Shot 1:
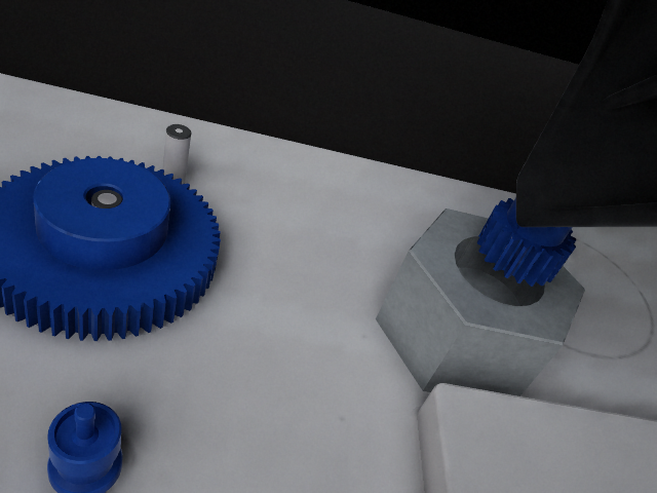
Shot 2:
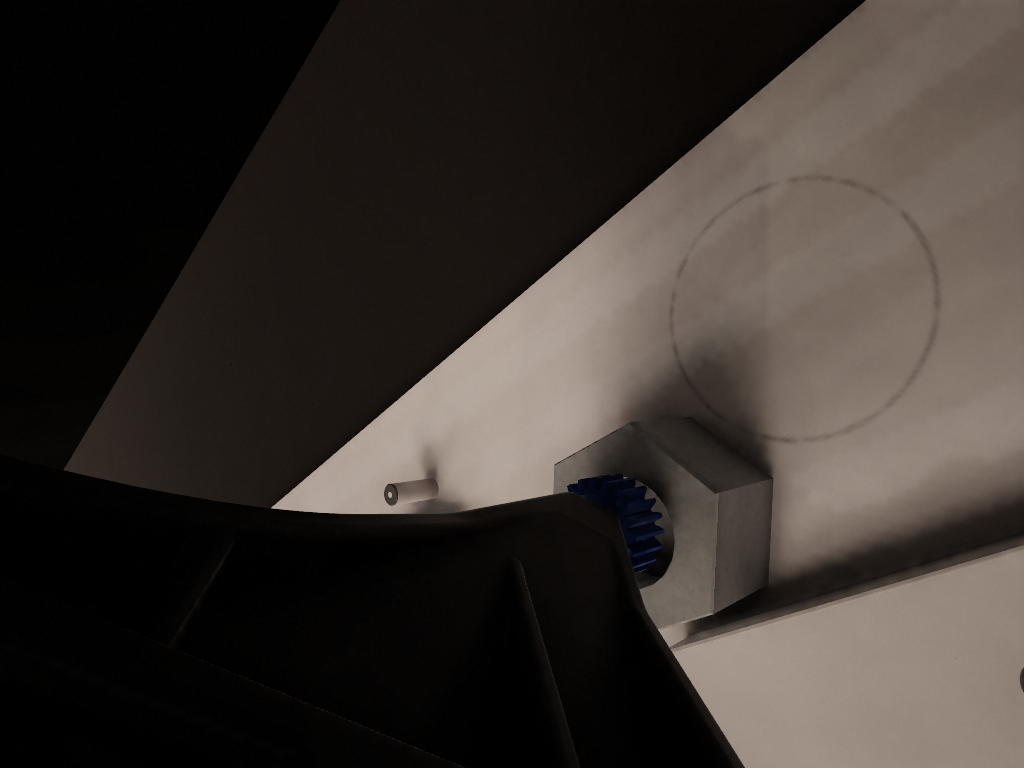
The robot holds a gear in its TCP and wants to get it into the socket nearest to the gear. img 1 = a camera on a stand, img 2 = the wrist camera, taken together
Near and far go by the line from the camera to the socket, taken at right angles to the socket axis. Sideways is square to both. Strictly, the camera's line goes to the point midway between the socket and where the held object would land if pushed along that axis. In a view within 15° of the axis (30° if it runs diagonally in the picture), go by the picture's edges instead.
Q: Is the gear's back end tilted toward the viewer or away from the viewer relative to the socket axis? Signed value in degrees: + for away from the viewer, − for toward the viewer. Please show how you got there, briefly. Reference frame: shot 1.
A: If it were straight, the gear would be seen about 56° from end-on
It's seen about 57° from end-on
Its back end leans 57 - 56 = 1° away from the viewer, so its leading end points toward the viewer
Answer: 1
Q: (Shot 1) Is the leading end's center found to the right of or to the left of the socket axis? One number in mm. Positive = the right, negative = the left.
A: 1.7
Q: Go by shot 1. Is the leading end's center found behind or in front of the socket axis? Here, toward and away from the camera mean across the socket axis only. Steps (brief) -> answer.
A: Shot 1: leading end at (516, 255), socket at (499, 269)
Shot 2: leading end at (620, 523), socket at (624, 532)
Let g be the gap along the axis, d the offset away from shot 1's camera, and s the offset to the right in shot 1
s ≈ 1.7 mm
In shot 1 it looks 5.4 mm out along the axis: 0.81 g + 0.59 d = 5.4
In shot 2 it looks -2.1 mm across the axis (down is positive): -0.9 d + 0.43 s = -2.1
Solving: g = 4.4 mm, d = 3.1 mm
Answer: behind
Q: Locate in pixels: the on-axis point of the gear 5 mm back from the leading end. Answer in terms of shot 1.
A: (525, 242)
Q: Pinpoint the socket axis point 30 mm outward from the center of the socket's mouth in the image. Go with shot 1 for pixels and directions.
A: (555, 181)
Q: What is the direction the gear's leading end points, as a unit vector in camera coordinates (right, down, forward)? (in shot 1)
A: [-0.25, 0.72, 0.64]
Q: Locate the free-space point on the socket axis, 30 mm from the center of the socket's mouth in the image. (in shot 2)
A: (539, 557)
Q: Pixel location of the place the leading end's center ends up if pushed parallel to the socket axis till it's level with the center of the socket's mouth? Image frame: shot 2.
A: (631, 520)
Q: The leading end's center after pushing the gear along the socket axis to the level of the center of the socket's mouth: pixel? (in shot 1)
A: (509, 267)
